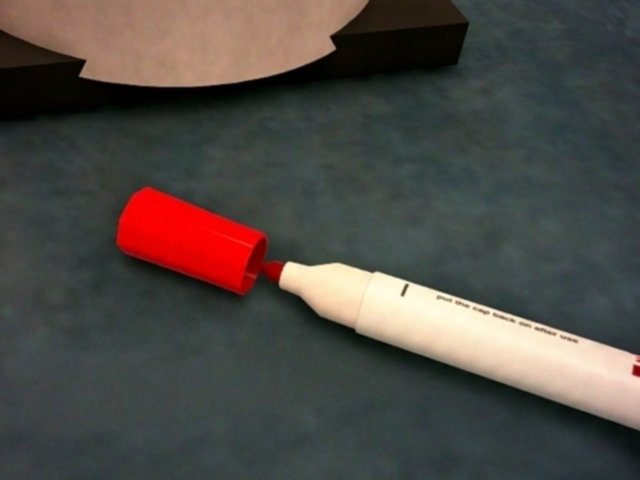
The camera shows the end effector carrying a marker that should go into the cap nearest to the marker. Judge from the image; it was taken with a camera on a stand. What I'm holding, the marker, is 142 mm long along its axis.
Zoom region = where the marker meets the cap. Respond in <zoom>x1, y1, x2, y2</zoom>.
<zoom>230, 170, 400, 340</zoom>
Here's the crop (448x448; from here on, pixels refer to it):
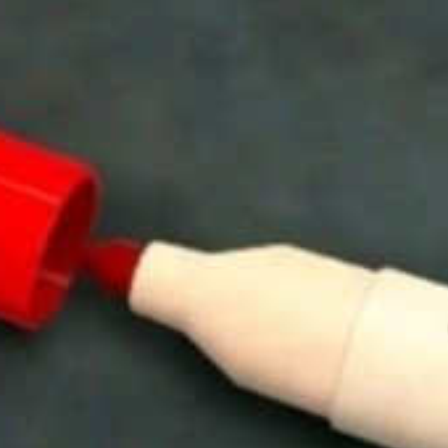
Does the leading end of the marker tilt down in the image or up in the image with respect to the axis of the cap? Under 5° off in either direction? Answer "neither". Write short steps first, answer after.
Leading end at (82, 255)
20 mm back along its center line: (292, 325)
If it were straight, that would be at (292, 334)
The difference has a component of 8.7 px up in the image
At about 11.54 px/mm, that's 8.7 / 11.54 = 0.8 mm
Its tail end leans asin(0.8 / 20) = 2° that way, so its leading end points down in the image
So: neither
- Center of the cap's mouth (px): (64, 249)
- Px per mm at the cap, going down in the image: 11.2
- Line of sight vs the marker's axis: 73°
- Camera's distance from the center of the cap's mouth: 16.6 cm
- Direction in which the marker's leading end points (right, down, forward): [-0.93, -0.29, 0.23]
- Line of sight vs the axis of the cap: 76°
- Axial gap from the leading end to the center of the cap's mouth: 1.8 mm
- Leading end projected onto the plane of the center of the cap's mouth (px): (65, 248)
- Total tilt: 4°
